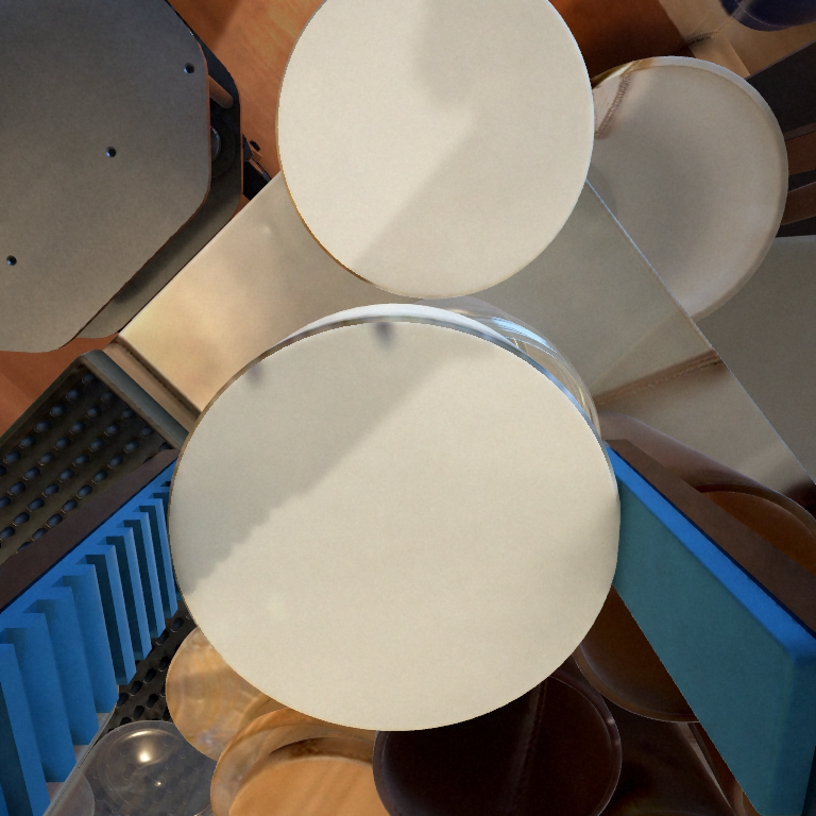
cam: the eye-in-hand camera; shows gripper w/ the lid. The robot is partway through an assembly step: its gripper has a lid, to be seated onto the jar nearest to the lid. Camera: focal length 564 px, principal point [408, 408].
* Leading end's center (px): [396, 487]
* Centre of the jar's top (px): [479, 457]
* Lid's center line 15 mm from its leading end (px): [395, 527]
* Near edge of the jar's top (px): [459, 335]
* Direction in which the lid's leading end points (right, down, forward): [0.00, -0.25, 0.97]
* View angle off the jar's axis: 21°
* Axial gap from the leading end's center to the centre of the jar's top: 31.4 mm
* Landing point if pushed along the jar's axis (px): [398, 431]
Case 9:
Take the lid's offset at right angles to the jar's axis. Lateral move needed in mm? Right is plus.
16.7 mm
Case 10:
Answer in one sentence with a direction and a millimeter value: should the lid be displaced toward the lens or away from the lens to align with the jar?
It should be displaced 9.3 mm away from the lens.
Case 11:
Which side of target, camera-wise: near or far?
Near.
